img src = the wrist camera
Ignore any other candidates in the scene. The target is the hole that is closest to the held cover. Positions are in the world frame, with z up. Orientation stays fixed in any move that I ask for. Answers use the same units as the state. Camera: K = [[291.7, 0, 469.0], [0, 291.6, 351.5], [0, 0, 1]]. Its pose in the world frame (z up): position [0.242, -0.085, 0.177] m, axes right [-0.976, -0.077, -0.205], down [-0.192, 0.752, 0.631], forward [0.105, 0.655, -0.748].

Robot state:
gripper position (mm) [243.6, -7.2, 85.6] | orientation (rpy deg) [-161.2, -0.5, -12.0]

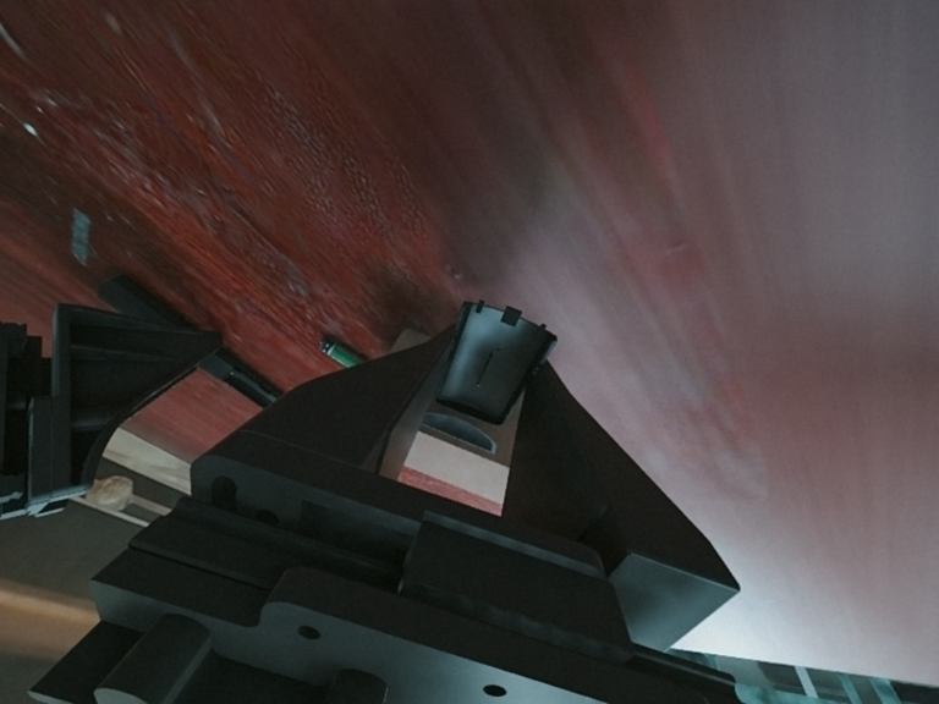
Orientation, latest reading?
[-161.2, -0.5, -12.0]
